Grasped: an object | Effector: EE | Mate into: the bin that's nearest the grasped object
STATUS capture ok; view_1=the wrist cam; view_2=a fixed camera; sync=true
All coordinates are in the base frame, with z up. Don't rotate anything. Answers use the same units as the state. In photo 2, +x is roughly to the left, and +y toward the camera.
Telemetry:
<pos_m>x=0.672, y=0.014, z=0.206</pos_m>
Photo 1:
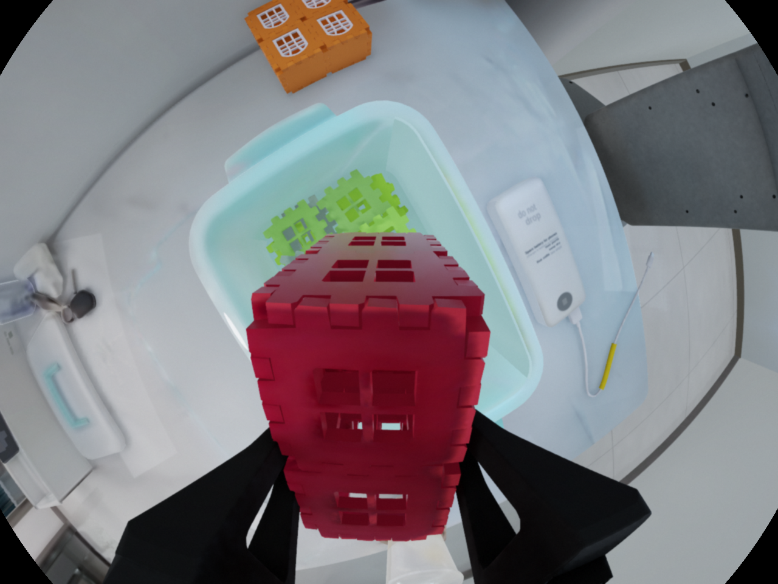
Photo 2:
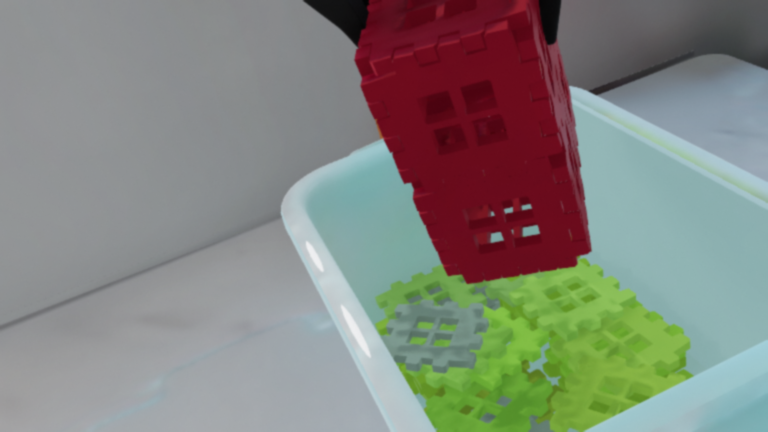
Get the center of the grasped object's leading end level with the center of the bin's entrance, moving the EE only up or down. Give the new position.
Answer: x=0.672, y=0.014, z=0.190

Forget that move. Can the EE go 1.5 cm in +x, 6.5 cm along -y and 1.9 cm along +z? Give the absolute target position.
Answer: x=0.687, y=-0.051, z=0.225
